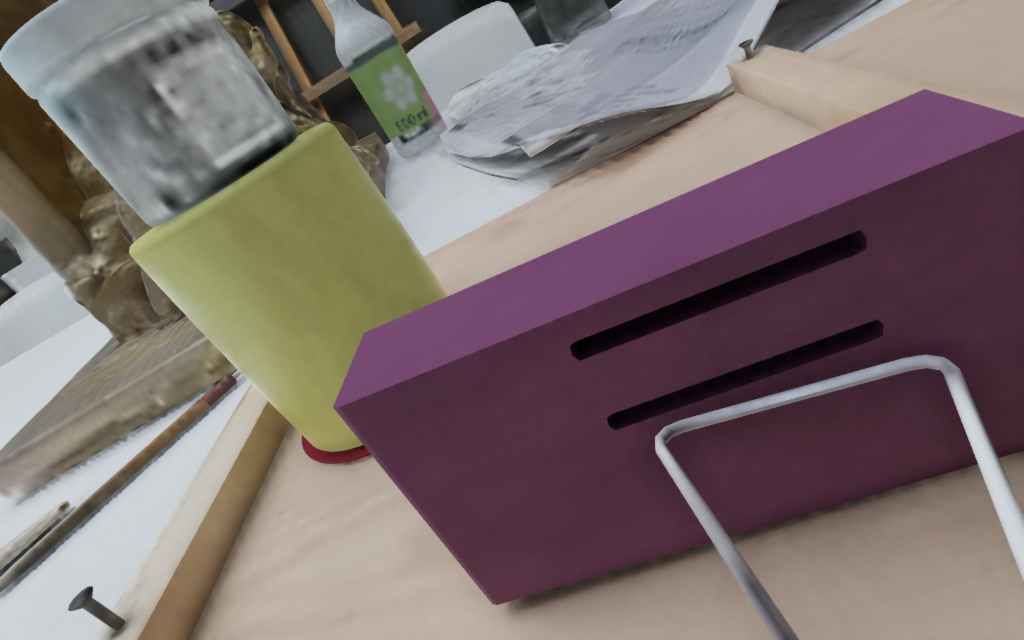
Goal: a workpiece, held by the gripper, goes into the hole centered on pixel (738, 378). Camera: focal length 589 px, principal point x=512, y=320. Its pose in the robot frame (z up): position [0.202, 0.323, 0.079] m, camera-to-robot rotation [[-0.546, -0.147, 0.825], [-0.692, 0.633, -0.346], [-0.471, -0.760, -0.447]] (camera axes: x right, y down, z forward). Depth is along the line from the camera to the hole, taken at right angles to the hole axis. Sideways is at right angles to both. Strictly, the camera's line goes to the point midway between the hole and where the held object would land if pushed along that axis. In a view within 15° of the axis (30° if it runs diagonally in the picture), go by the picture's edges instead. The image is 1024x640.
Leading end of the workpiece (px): x=786, y=393
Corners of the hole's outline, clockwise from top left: x=604, y=416, x=882, y=317, x=885, y=335, x=611, y=431
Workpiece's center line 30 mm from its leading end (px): x=871, y=519
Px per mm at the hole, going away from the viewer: 4.8
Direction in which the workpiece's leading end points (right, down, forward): [0.12, -0.34, 0.93]
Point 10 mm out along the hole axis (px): x=760, y=418
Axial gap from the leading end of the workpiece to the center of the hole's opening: 3.5 mm
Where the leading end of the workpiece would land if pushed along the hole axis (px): x=778, y=380

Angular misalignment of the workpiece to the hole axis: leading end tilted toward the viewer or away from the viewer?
Away

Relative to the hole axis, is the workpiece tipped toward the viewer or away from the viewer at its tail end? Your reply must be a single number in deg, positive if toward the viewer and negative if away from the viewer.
12

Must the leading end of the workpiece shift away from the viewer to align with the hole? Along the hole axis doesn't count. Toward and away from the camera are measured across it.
No

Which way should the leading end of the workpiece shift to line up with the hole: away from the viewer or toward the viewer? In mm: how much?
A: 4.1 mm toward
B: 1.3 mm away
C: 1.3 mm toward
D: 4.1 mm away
A

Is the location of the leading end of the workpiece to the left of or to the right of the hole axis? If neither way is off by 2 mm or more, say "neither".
Right

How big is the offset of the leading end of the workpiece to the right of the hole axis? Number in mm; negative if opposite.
5.1

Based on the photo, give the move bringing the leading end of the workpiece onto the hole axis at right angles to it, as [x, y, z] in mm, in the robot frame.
[3.4, 4.3, 3.4]

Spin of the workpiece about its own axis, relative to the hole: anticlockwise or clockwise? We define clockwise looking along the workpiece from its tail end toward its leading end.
Clockwise

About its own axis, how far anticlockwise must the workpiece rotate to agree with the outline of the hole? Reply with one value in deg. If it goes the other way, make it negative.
3

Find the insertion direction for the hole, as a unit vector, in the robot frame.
[0.78, -0.62, 0.00]
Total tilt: 12 degrees
